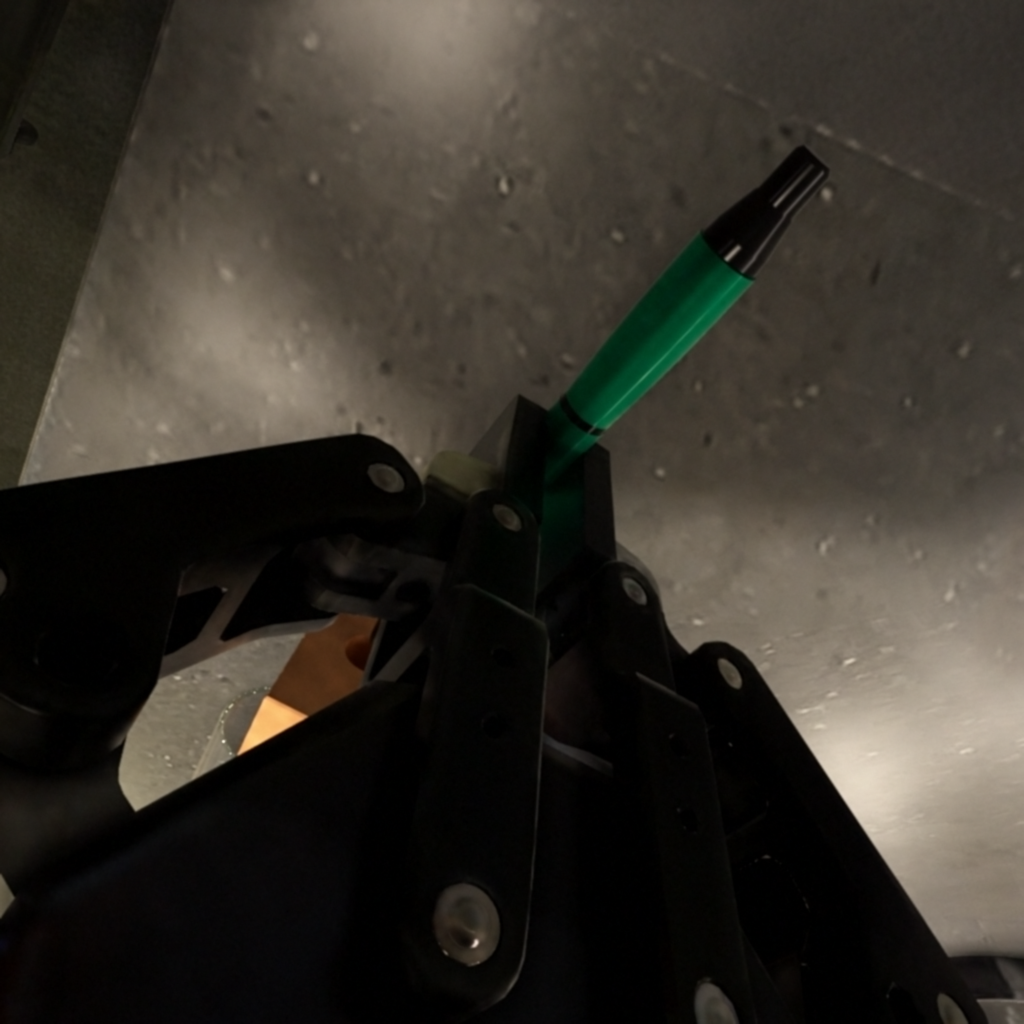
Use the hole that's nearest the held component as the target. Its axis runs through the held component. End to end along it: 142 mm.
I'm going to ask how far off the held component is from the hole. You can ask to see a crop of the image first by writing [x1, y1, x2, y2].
[310, 600, 420, 710]
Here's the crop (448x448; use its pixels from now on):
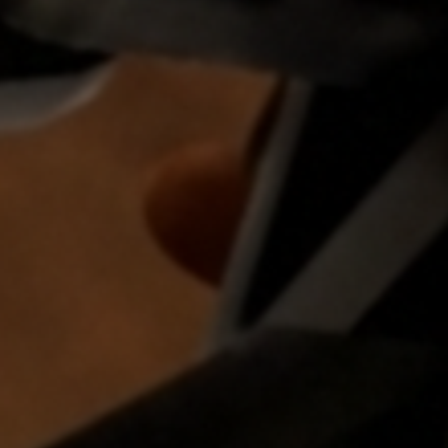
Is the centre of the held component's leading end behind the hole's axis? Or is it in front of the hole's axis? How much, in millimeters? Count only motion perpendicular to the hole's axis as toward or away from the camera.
Behind, 2.8 mm
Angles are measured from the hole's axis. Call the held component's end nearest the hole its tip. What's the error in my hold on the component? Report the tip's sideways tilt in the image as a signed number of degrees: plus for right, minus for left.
-8°
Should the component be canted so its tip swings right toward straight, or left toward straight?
Right
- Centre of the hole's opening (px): (226, 218)
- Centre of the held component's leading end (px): (265, 168)
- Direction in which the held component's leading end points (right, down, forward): [-0.55, 0.59, 0.59]
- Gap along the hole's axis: 2.5 mm
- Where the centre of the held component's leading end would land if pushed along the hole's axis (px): (251, 192)
